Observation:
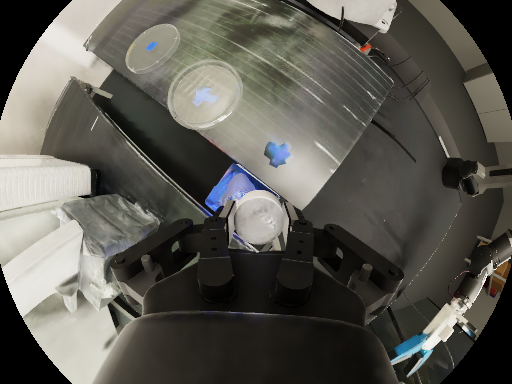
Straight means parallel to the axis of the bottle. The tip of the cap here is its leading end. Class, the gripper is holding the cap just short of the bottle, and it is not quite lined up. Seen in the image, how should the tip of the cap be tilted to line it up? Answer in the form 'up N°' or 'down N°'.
down 5°

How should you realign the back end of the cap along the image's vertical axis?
Tilt it up

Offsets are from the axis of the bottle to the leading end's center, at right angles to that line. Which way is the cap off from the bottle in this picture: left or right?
right

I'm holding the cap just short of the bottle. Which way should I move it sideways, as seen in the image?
Left.

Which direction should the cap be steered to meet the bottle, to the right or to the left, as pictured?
It should be steered to the left.

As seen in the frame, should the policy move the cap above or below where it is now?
Below

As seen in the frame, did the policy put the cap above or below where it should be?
Above
